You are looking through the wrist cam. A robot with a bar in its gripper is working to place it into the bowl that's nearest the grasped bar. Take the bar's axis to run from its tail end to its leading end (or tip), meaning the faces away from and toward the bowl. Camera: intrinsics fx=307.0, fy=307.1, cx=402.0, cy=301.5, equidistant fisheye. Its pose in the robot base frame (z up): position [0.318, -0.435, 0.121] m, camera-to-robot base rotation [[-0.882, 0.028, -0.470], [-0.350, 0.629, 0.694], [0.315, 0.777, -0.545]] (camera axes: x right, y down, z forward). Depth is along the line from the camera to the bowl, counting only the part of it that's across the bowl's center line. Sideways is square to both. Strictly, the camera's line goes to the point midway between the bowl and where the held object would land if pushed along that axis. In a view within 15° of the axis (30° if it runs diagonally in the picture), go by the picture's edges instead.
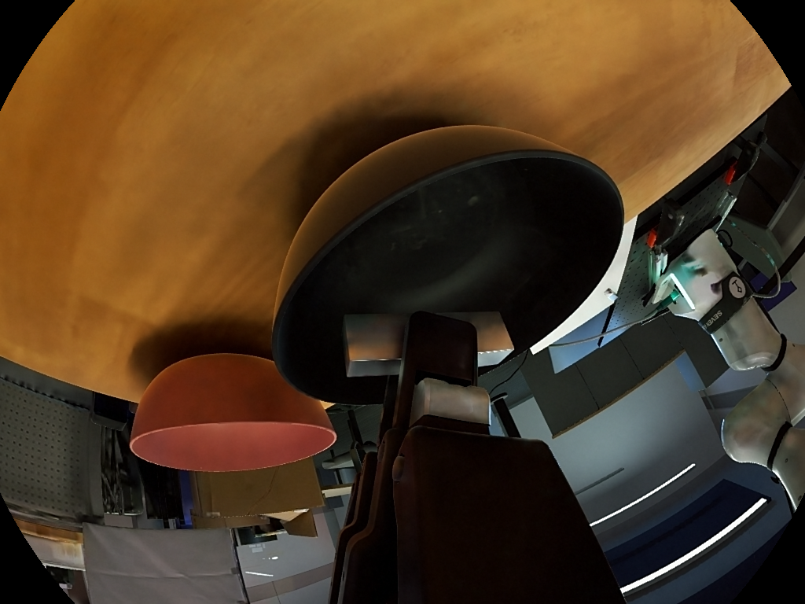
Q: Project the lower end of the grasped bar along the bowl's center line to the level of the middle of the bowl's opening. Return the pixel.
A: (420, 313)
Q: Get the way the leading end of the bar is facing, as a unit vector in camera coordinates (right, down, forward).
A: [-0.19, -0.82, 0.54]
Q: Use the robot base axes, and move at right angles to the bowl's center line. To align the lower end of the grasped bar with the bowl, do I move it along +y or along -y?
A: +y
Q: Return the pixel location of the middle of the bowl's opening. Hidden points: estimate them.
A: (472, 327)
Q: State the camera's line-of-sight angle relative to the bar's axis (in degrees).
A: 62°
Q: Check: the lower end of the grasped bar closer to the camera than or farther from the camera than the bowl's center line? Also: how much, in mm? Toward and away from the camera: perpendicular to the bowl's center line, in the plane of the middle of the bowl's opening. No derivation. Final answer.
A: Closer, 32 mm
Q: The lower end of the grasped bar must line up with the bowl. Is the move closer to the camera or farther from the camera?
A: Farther
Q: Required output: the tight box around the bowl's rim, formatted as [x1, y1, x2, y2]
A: [278, 157, 621, 404]
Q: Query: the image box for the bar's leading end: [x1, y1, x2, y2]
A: [340, 310, 499, 334]
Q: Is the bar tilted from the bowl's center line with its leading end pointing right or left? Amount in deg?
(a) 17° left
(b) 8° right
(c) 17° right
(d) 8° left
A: b
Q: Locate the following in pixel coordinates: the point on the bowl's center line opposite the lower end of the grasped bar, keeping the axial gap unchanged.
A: (476, 334)
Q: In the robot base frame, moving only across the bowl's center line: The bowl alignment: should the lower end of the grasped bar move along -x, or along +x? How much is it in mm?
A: -x, 34 mm
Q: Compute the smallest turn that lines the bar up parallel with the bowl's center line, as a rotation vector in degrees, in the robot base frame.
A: [4, -6, 0]
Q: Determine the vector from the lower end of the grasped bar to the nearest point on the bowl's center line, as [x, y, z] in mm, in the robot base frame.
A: [-33.7, 13.1, 0.0]
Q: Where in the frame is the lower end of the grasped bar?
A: (424, 322)
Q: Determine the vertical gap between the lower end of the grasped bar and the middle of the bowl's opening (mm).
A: 4 mm
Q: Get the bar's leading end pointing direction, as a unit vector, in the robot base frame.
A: [-0.11, -0.07, -0.99]
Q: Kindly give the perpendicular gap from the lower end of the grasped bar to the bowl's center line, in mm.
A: 36 mm
